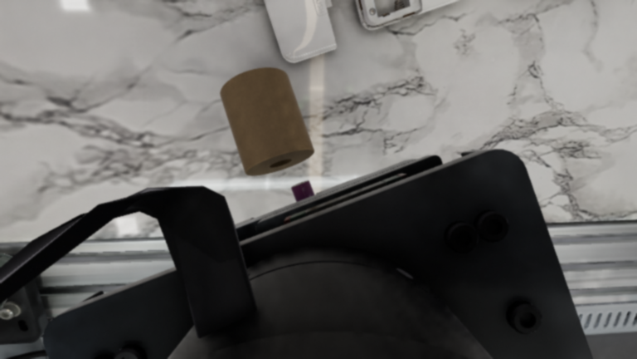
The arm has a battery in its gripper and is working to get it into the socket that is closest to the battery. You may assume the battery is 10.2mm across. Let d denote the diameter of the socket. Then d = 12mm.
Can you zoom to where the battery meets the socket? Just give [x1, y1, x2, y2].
[250, 150, 350, 250]
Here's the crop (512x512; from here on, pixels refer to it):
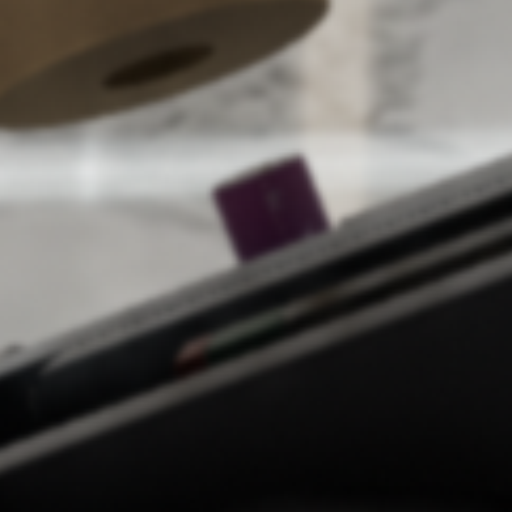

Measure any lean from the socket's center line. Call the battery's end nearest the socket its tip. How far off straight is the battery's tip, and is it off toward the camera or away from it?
11°, toward the camera

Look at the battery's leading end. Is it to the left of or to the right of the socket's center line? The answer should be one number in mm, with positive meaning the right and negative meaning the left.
6

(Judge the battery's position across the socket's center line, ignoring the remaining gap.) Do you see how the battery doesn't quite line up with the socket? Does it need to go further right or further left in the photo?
It needs to go further left.

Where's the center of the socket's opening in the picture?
[158, 66]

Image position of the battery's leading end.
[254, 167]

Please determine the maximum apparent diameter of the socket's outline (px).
117 px

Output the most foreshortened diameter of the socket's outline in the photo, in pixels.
24 px

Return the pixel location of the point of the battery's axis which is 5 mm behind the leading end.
[273, 213]

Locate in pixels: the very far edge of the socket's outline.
[163, 77]

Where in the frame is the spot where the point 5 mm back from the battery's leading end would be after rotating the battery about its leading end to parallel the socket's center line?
[270, 214]

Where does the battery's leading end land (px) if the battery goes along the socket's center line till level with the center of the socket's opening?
[213, 44]

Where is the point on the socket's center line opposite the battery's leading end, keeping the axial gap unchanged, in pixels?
[199, 188]
